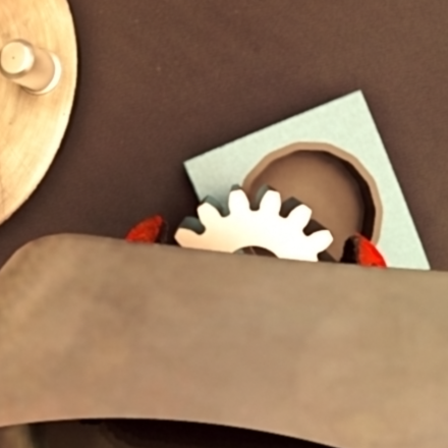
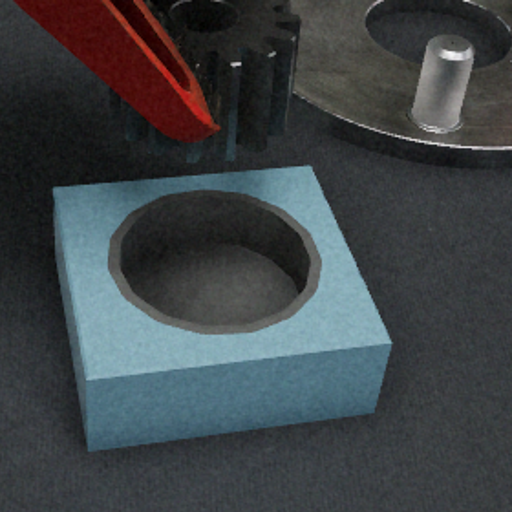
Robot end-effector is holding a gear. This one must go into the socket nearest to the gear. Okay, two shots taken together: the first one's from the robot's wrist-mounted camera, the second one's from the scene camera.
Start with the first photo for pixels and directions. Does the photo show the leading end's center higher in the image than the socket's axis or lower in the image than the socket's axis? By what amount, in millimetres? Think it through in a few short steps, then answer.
Leading end at [249, 257], socket at [310, 217]
Gap along the axis ≈ 25.5 mm
Pushed straight in, it lands at [245, 245]
Its miss has a component of 27.3 px down in the image
Scale that way ≈ 3.0 px/mm
Offset = 27.3 / 3.0 = 9.1 mm
Answer: lower, 9.1 mm
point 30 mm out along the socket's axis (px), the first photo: [327, 226]
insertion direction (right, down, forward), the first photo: [-0.10, -0.01, 1.00]
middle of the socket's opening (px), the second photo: [214, 257]
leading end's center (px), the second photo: [199, 110]
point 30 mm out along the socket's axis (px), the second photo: [223, 154]
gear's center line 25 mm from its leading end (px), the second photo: [204, 14]
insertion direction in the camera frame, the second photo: [-0.06, 0.73, 0.68]
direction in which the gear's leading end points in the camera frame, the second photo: [-0.05, 0.74, 0.67]
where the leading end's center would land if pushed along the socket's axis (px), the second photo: [194, 195]
